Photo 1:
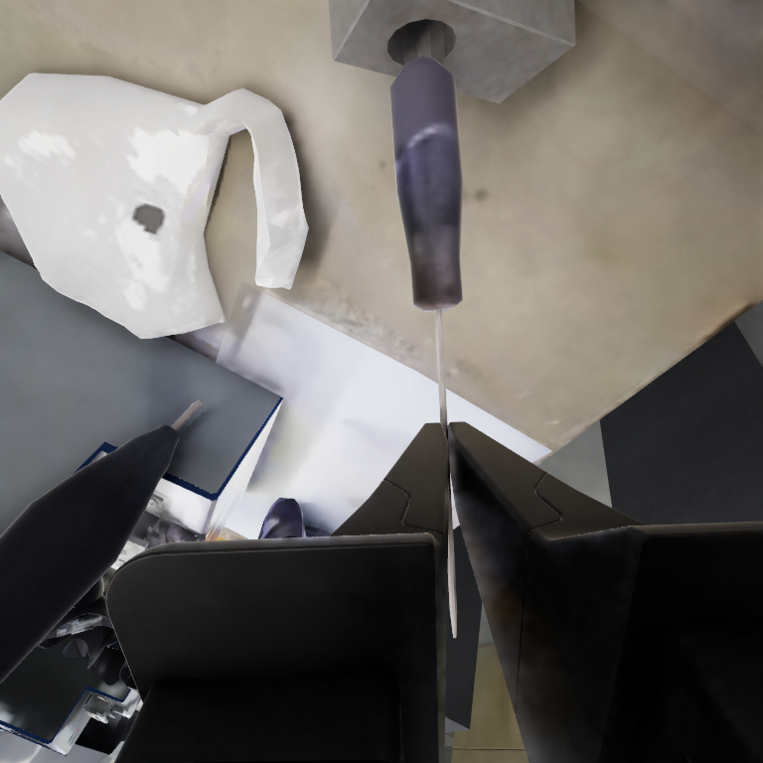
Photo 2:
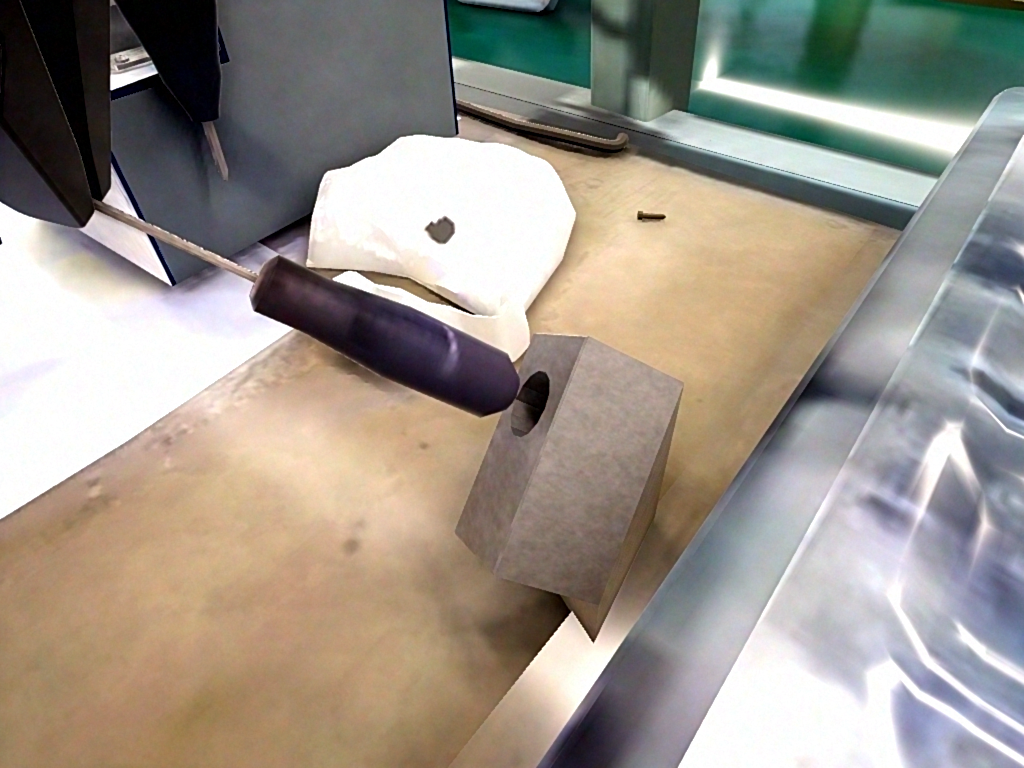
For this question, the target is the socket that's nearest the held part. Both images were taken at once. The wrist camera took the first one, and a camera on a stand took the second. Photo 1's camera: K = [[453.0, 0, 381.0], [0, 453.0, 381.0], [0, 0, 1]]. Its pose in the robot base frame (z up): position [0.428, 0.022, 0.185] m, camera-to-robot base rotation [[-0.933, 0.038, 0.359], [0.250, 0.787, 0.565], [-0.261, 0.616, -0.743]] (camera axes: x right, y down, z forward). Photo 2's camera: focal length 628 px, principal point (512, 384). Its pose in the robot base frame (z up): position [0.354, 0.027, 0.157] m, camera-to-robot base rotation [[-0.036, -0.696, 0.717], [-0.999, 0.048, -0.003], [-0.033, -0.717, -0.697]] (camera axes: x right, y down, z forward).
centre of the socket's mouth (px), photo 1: (421, 44)
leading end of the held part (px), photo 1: (421, 71)
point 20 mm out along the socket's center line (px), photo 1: (426, 130)
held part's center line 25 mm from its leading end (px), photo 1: (428, 174)
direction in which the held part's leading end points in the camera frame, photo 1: [-0.07, -1.00, 0.01]
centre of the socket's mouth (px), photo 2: (529, 403)
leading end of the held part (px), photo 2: (507, 392)
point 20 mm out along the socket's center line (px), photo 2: (453, 372)
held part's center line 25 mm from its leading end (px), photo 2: (410, 348)
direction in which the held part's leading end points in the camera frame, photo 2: [0.81, 0.37, 0.44]
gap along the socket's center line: 6.2 mm
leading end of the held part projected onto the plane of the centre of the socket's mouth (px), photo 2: (530, 401)
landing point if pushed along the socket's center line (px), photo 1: (419, 44)

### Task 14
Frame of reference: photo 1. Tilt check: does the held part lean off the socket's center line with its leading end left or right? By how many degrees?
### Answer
1 degree left

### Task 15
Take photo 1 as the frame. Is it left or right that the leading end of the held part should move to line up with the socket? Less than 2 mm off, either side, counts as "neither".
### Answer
neither

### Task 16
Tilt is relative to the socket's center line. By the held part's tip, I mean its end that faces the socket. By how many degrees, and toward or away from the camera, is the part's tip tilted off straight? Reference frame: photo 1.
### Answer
4 degrees, away from the camera.

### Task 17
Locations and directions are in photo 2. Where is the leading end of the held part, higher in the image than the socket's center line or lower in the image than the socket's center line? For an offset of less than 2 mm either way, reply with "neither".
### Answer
neither
